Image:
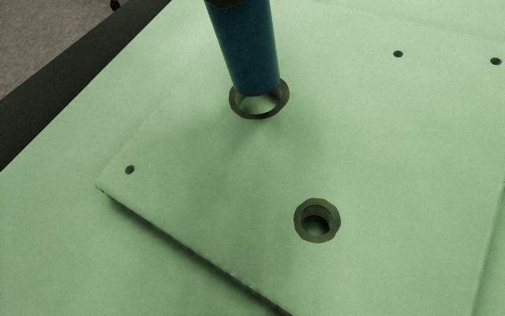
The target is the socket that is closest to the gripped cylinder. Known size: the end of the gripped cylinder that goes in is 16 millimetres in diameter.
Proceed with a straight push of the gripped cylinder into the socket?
Yes. It's lined up and straight, so guide it straight in.
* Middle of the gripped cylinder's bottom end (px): [256, 79]
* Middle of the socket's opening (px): [258, 94]
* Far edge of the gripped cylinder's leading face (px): [253, 62]
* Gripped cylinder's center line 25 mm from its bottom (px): [240, 10]
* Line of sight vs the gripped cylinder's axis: 44.8°
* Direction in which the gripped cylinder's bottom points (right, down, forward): [0.18, 0.47, 0.86]
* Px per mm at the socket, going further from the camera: 2.1
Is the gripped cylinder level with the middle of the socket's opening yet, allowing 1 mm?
No
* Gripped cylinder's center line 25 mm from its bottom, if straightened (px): [243, 10]
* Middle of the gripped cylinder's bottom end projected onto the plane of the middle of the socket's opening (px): [259, 95]
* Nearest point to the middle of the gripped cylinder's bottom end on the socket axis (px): [254, 78]
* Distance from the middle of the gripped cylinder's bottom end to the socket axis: 0.6 mm
